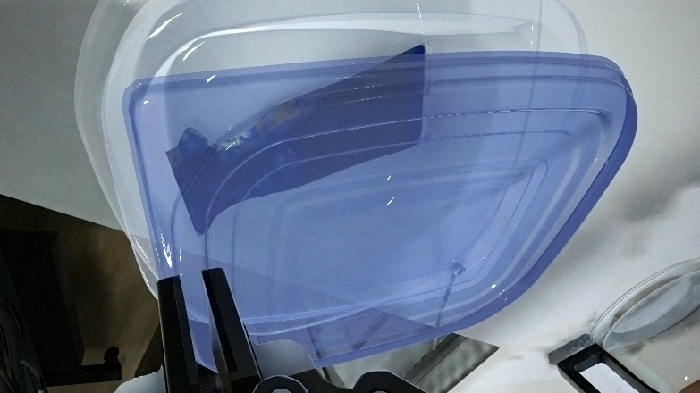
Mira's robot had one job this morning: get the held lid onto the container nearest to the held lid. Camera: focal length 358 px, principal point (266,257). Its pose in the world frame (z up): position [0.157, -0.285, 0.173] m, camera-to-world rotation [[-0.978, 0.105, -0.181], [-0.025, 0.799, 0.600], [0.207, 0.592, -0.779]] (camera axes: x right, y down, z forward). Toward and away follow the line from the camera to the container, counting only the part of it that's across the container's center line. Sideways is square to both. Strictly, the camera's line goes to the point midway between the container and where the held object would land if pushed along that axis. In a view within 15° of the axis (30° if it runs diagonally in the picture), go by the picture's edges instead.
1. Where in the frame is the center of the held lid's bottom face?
(397,246)

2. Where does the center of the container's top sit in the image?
(357,196)

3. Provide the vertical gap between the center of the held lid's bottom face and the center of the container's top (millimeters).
9.5 mm

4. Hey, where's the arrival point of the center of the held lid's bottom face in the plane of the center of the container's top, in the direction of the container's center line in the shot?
(385,232)

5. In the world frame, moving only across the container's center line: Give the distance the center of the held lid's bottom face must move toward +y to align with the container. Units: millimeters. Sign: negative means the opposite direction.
-16.4

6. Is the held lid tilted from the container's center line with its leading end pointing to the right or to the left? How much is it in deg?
left, 1°

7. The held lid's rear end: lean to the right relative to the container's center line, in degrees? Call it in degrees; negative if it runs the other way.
1

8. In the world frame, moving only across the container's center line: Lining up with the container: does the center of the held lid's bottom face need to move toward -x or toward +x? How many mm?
+x, 14.2 mm

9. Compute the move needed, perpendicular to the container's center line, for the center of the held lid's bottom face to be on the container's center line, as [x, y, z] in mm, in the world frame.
[14.2, -16.4, 0.0]

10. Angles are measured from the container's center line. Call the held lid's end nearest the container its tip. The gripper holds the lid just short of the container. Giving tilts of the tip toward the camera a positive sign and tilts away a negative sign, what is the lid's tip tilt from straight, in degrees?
+6°

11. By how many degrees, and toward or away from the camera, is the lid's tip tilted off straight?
6 degrees, toward the camera.

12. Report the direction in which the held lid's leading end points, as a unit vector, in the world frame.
[0.08, -0.07, -0.99]

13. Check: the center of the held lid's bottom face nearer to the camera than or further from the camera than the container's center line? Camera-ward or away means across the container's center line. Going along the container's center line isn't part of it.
further

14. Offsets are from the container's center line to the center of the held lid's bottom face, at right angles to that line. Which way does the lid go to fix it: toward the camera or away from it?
Toward the camera, 21.7 mm.
